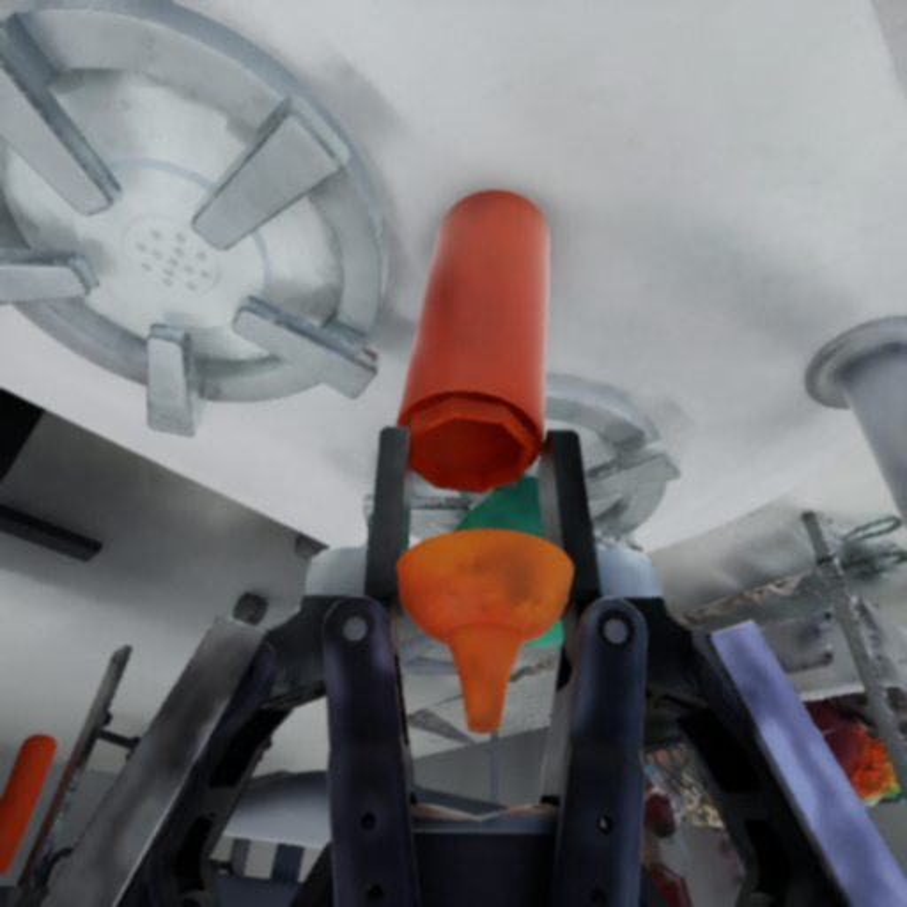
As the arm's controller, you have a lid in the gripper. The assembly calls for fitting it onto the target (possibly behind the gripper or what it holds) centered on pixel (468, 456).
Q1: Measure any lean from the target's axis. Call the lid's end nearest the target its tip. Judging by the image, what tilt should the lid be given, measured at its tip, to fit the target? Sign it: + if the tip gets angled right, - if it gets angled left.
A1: 3.1°

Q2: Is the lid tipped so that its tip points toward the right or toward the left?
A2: Its tip points toward the left.

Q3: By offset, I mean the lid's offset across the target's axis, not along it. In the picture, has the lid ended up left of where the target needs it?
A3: No

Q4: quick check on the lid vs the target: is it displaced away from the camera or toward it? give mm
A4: away from the camera, 1.5 mm
